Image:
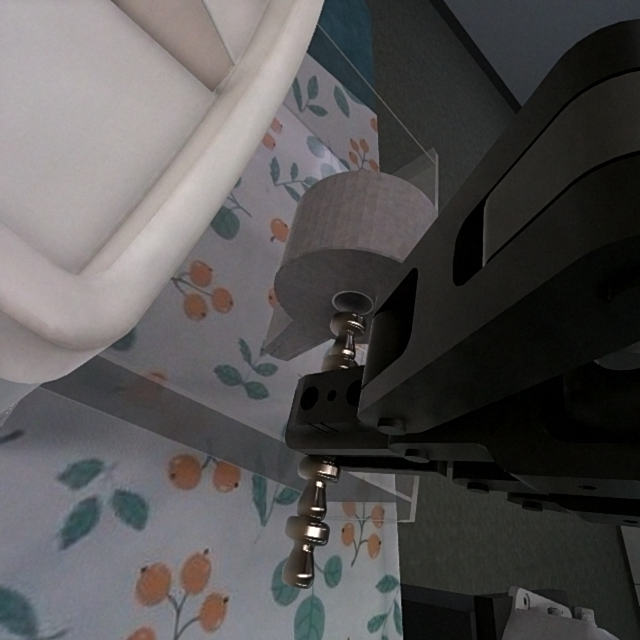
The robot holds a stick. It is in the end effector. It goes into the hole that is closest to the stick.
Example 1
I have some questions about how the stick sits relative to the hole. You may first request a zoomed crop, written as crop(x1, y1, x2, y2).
crop(280, 260, 400, 380)
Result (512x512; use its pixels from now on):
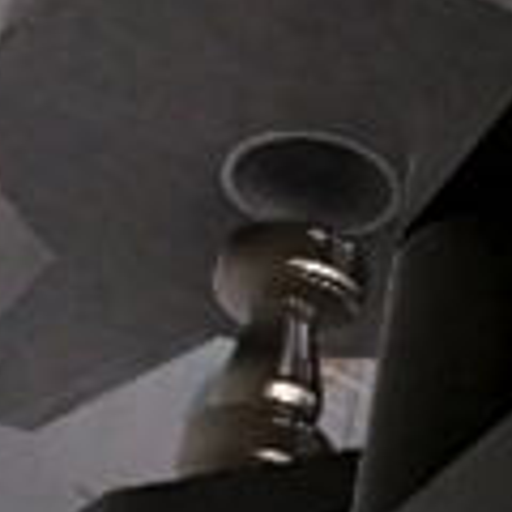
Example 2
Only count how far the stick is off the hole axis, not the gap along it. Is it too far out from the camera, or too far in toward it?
Too far out from the camera, 4.2 mm.
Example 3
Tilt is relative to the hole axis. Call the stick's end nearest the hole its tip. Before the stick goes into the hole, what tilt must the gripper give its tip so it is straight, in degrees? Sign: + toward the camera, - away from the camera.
-4°
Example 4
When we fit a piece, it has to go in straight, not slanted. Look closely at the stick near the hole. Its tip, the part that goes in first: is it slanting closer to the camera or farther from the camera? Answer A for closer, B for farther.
A
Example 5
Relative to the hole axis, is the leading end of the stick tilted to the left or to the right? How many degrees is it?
1° right
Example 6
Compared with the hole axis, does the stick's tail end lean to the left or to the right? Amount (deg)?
1° left
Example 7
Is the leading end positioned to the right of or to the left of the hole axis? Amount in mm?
0.1 mm left
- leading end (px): (298, 249)
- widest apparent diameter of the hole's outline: 163 px
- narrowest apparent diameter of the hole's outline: 92 px
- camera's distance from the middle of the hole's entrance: 14.3 cm
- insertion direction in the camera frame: [0.18, -0.83, 0.53]
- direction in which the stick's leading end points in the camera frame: [0.21, -0.86, 0.46]
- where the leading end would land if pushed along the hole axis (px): (304, 215)
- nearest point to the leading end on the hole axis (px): (305, 220)
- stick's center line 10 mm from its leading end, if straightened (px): (279, 357)
